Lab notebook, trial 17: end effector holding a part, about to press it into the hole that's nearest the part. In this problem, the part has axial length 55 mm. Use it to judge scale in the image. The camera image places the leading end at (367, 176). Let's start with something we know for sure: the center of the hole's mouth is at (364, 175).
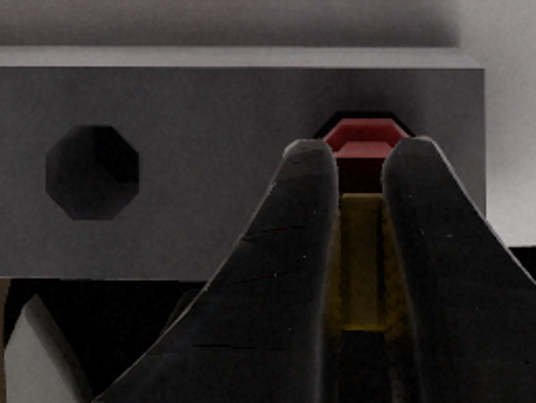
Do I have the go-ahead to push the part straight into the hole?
Yes. It's lined up and straight, so guide it straight in.
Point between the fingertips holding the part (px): (363, 208)
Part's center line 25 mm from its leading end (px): (366, 209)
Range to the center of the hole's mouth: 17.0 cm
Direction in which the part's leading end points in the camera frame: [0.07, 0.04, 1.00]

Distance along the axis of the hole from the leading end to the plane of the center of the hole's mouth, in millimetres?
Unclear from nearly end-on: about 0 to 18 mm. A look from the side would settle it.
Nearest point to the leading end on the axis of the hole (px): (364, 179)
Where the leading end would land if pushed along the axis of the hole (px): (367, 172)
